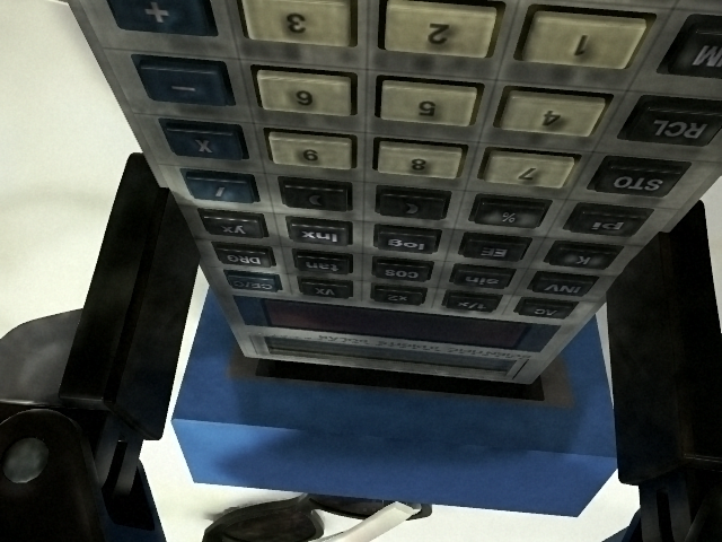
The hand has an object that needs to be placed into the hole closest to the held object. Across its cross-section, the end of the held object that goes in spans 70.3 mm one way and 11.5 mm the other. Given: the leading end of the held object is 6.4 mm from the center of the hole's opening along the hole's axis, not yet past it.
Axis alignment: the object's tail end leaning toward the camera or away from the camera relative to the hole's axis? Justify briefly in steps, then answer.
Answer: Leading end at (388, 349)
50 mm back along its center line: (401, 262)
If it were straight, that would be at (408, 204)
The difference has a component of 51.9 px toward the camera
At about 3.93 px/mm, that's 51.9 / 3.93 = 13.2 mm
Its tail end leans asin(13.2 / 50) = 15° that way, so its leading end points away from the camera
=> Toward

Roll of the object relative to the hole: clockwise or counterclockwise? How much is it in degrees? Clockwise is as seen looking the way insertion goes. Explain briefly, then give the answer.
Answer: Across its leading end, its midline runs from (248, 336) to (530, 363)
Matched to the hole, that would run from (247, 338) to (530, 361)
So it's rolled about 1° clockwise
=> Clockwise, 1 deg

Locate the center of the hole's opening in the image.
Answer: (400, 365)

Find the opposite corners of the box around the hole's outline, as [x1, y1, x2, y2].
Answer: [255, 332, 543, 401]

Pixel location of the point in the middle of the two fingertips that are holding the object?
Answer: (411, 166)

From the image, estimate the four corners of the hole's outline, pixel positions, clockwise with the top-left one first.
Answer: (264, 332), (538, 355), (543, 401), (255, 375)

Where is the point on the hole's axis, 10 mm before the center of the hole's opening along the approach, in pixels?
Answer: (403, 343)

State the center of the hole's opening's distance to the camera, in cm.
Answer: 17.1 cm

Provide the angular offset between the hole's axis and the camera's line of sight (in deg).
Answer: 32 deg

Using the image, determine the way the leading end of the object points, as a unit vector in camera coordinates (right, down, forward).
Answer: [-0.01, 0.42, 0.91]

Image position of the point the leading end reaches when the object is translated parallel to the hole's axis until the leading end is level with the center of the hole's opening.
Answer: (386, 363)
